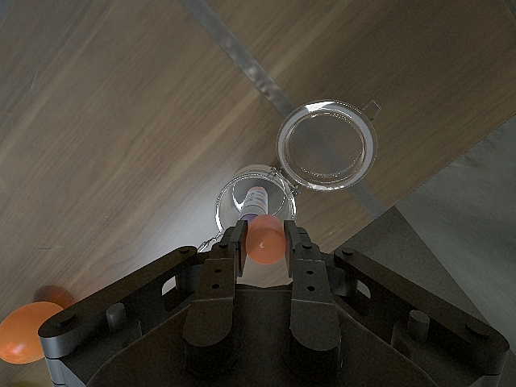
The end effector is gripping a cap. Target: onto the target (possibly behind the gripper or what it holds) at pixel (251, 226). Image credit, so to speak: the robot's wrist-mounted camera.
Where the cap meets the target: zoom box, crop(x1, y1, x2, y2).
crop(210, 170, 320, 280)
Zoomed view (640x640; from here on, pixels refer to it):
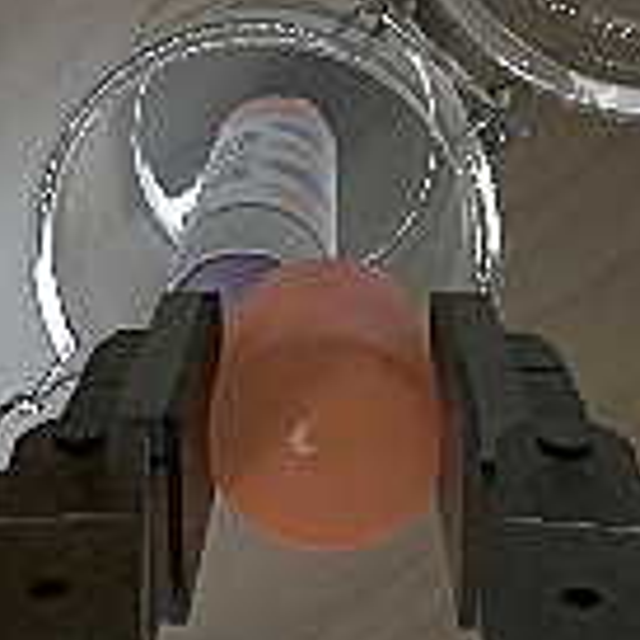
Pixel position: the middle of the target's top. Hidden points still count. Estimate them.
(242, 327)
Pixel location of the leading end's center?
(326, 356)
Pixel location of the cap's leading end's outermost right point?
(430, 367)
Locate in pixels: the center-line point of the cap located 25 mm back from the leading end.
(324, 450)
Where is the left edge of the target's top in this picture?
(157, 317)
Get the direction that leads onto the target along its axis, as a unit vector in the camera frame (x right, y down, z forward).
[0.05, -0.25, 0.97]
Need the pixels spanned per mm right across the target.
6.8
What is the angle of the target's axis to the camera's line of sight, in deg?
23°
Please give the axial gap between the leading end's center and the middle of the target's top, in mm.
18.8 mm
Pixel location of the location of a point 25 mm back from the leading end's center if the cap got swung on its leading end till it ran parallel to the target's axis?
(324, 449)
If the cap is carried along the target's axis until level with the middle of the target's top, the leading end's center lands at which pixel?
(328, 302)
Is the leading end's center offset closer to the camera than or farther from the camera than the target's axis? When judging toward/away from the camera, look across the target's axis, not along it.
Closer
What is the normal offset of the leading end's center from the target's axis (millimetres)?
13.1 mm
